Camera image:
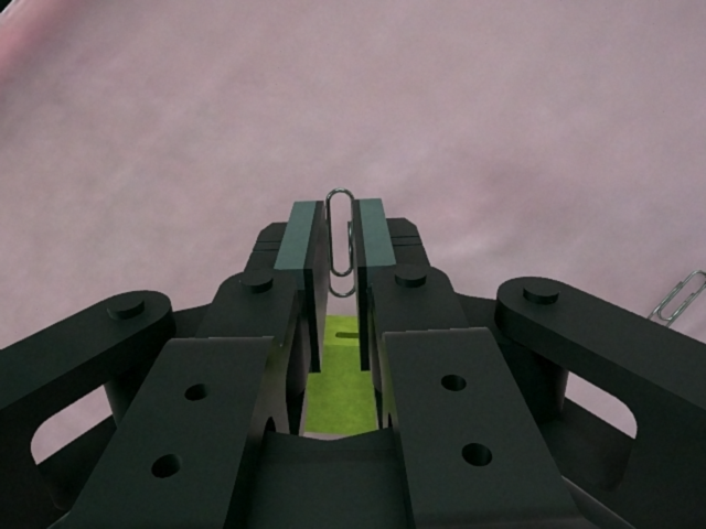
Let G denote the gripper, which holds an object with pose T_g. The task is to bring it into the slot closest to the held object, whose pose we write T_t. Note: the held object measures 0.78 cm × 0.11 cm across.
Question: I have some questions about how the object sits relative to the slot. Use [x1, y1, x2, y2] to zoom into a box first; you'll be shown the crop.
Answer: [210, 140, 440, 370]
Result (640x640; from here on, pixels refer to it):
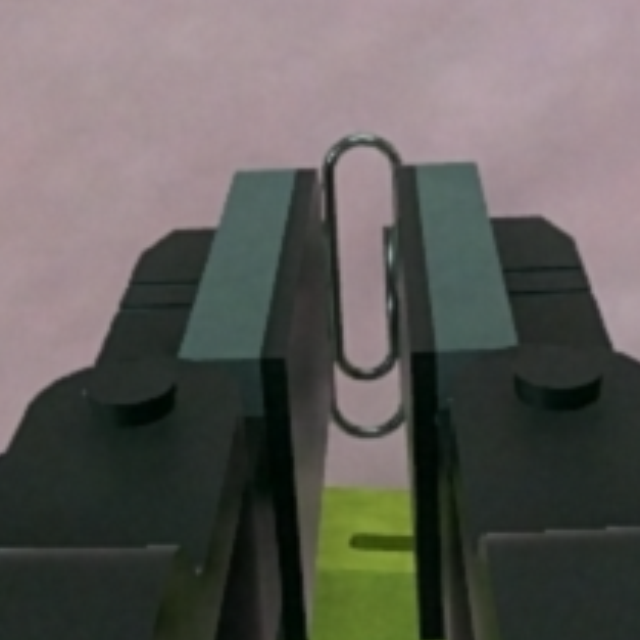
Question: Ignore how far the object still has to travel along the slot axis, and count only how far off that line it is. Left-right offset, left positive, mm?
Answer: 2.1 mm
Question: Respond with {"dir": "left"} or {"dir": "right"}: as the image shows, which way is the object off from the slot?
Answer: {"dir": "left"}
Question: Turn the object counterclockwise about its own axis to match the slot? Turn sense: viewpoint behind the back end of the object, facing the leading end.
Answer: No
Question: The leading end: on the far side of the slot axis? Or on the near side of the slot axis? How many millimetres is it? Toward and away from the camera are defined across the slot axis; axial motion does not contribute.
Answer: Near side, 6.7 mm
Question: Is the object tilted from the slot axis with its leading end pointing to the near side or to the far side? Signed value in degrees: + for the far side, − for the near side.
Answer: -3
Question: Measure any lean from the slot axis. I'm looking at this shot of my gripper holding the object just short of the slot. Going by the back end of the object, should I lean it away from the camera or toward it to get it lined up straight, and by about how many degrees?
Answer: Toward the camera, 3°
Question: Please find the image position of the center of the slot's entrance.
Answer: [396, 543]
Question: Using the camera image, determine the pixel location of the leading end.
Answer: [370, 438]
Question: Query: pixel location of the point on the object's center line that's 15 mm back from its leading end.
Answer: [363, 284]
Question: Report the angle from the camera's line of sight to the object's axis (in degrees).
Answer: 63°
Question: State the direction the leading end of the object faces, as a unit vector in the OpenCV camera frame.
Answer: [0.03, 0.92, 0.39]
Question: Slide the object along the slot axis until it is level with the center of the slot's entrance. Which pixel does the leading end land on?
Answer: [376, 583]
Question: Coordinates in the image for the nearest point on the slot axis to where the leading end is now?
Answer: [391, 402]
